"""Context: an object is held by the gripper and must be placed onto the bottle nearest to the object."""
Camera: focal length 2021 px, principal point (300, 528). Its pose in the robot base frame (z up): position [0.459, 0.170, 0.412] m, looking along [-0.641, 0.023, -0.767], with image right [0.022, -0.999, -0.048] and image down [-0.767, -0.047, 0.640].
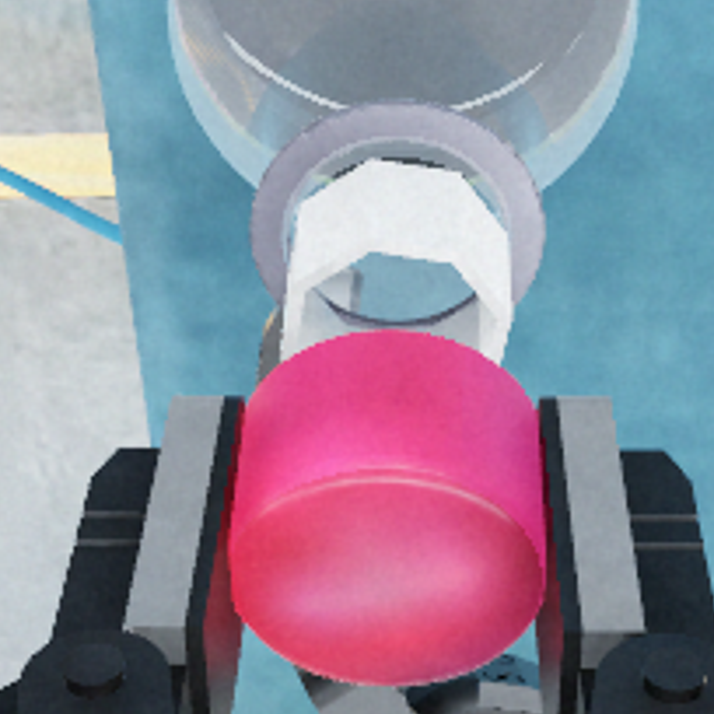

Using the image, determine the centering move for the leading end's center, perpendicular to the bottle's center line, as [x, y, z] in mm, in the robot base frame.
[2.3, -0.1, 0.0]
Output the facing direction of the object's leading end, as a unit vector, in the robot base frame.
[0.08, -0.01, -1.00]
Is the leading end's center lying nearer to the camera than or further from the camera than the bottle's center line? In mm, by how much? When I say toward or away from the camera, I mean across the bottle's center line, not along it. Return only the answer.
2.3 mm further
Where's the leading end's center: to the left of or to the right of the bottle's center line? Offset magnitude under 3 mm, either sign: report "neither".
neither
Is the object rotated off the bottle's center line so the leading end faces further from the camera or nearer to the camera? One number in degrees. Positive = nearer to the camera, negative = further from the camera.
5
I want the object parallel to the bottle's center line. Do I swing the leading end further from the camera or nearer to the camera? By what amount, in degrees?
5° further
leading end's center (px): (390, 448)
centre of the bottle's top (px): (394, 338)
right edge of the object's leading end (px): (543, 452)
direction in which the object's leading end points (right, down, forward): [0.06, -0.70, 0.71]
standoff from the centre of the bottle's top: 15.9 mm
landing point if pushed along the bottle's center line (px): (392, 355)
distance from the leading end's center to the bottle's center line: 2.3 mm
